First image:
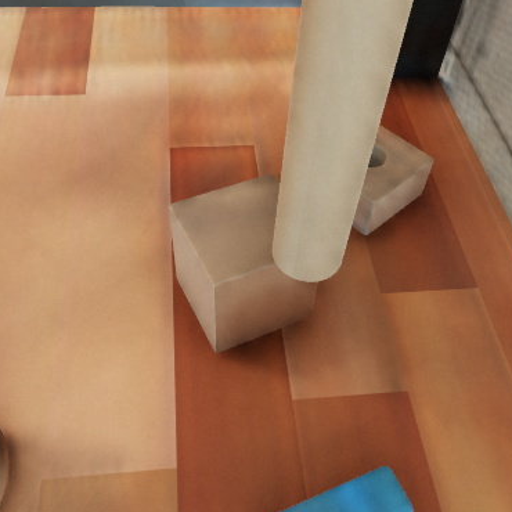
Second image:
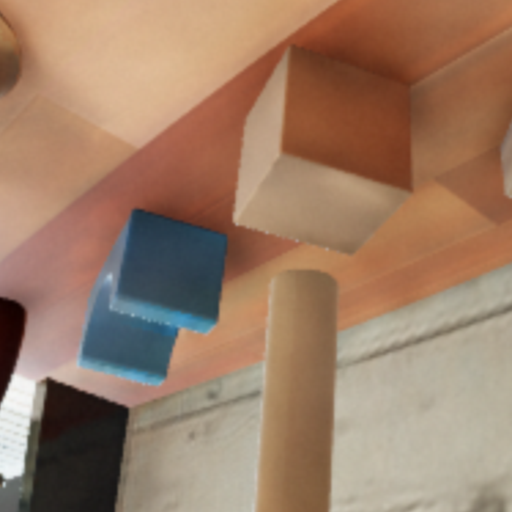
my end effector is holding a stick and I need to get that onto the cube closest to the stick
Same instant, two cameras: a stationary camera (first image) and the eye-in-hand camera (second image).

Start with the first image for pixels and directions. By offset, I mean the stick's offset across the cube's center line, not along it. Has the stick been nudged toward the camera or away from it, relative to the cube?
Toward it
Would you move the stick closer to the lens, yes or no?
No
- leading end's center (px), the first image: x=306, y=255
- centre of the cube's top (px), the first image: x=245, y=224
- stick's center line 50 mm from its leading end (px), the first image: x=355, y=39
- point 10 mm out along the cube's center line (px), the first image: x=246, y=193
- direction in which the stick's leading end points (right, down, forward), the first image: [-0.08, 0.58, 0.81]
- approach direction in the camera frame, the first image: [-0.05, 0.58, 0.81]
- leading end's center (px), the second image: x=304, y=283
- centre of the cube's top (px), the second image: x=319, y=209
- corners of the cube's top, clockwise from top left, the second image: x=279, y=152, x=414, y=194, x=352, y=257, x=231, y=224
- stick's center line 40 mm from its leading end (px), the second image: x=296, y=457
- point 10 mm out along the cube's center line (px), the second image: x=317, y=250
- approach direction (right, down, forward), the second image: [0.07, -0.85, 0.53]
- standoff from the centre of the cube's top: 6.7 mm
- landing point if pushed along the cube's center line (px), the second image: x=306, y=258
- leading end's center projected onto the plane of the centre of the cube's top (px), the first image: x=303, y=274
